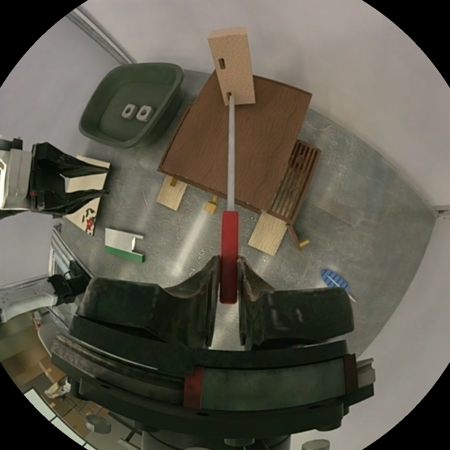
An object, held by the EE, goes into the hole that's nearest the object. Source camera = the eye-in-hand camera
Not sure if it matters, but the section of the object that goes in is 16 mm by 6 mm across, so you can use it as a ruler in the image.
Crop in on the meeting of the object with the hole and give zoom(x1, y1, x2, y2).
zoom(190, 70, 290, 170)
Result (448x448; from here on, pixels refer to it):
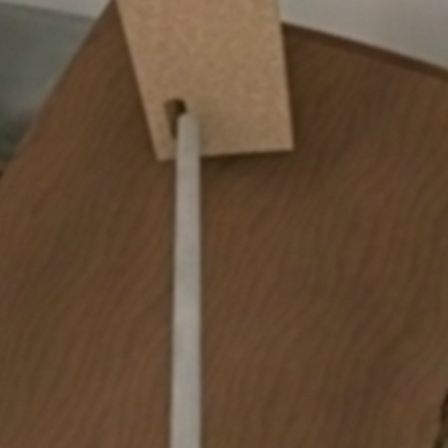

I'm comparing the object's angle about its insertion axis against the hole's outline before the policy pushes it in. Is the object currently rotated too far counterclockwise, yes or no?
No.

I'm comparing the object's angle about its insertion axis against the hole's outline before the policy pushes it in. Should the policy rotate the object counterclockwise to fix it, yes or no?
Yes.

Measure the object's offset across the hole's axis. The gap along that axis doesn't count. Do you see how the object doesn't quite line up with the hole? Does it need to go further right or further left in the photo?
It needs to go further left.

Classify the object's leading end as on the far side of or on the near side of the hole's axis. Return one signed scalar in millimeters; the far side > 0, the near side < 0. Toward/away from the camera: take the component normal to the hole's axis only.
-2

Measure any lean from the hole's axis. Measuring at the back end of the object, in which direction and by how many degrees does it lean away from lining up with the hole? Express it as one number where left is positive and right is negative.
-2°

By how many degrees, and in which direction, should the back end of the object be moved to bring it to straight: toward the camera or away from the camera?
2°, toward the camera

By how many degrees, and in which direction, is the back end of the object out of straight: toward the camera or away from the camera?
2°, away from the camera
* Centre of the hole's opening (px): (177, 119)
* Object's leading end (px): (188, 133)
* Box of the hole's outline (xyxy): [163, 98, 191, 140]
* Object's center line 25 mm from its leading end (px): (188, 180)
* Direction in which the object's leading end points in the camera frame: [0.03, -0.96, 0.27]
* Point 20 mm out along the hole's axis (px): (175, 152)
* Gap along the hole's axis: 12 mm
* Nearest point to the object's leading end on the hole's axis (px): (176, 138)
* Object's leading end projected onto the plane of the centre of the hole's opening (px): (189, 114)
